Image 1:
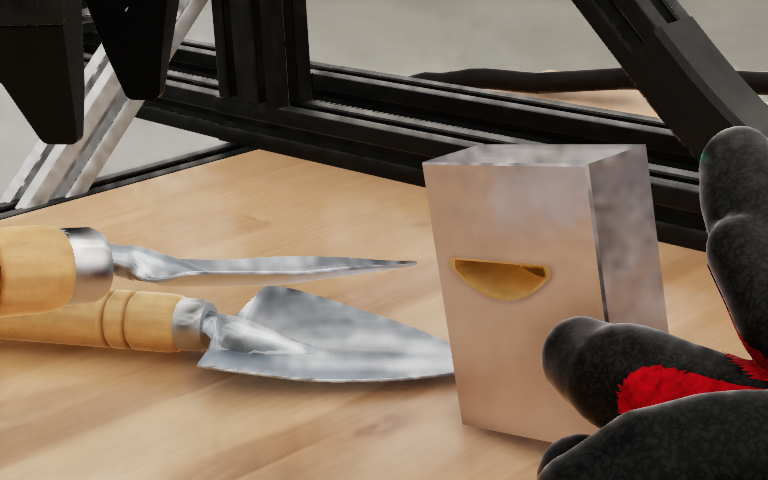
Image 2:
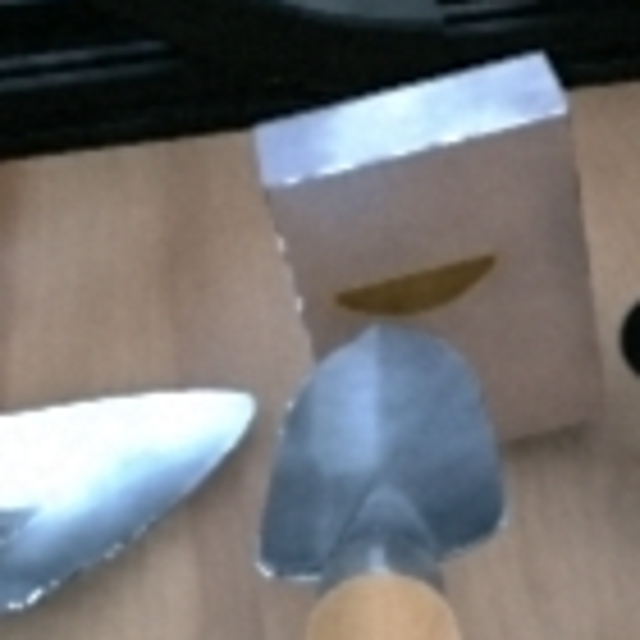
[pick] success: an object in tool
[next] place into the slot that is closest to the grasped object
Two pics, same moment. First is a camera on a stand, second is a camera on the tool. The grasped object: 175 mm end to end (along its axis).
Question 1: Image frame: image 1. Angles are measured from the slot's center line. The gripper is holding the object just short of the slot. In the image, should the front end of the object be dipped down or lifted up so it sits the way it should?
up

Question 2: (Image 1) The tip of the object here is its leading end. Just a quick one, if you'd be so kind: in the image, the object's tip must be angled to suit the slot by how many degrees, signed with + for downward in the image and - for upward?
-12°

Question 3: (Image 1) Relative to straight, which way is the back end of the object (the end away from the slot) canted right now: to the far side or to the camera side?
Far side

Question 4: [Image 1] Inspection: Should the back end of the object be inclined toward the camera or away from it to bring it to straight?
The back end should be inclined 2° toward the camera.

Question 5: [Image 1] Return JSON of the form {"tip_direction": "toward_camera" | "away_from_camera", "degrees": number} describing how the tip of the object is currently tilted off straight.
{"tip_direction": "toward_camera", "degrees": 2}

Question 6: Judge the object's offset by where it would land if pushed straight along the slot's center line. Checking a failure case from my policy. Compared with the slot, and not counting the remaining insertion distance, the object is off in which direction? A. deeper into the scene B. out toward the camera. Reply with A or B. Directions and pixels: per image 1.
A

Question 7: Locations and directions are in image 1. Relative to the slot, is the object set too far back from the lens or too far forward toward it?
Too far back from the lens, 5 mm.

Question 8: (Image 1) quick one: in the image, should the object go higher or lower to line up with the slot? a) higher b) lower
b

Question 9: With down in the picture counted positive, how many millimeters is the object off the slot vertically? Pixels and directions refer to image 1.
-11 mm
